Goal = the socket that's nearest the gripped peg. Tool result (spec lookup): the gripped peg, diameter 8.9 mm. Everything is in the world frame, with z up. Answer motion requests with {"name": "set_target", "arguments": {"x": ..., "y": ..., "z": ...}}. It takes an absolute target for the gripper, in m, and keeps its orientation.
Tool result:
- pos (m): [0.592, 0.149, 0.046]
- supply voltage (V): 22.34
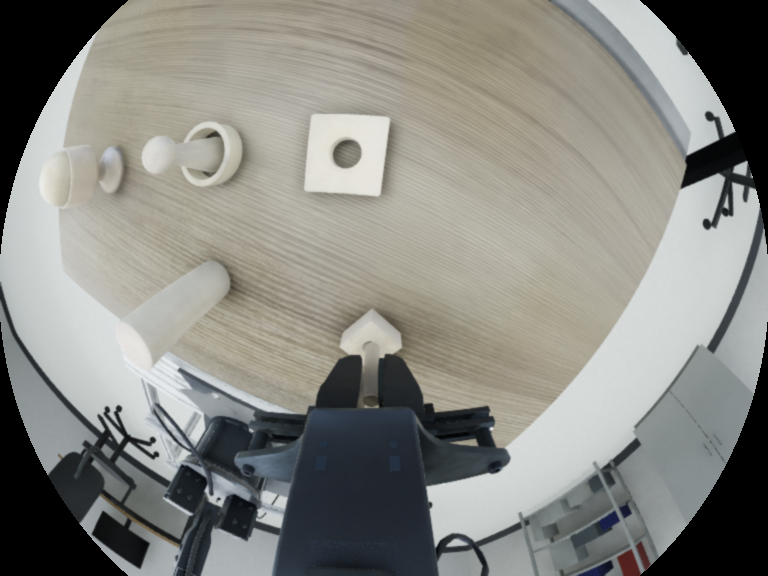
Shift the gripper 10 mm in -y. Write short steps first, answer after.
Now at [0.592, 0.149, 0.046]
Move by [0.000, -0.010, 0.000]
x: 0.592 + 0.000 = 0.592
y: 0.149 - 0.010 = 0.139
z: 0.046 + 0.000 = 0.046
Final answer: {"name": "set_target", "arguments": {"x": 0.592, "y": 0.139, "z": 0.046}}
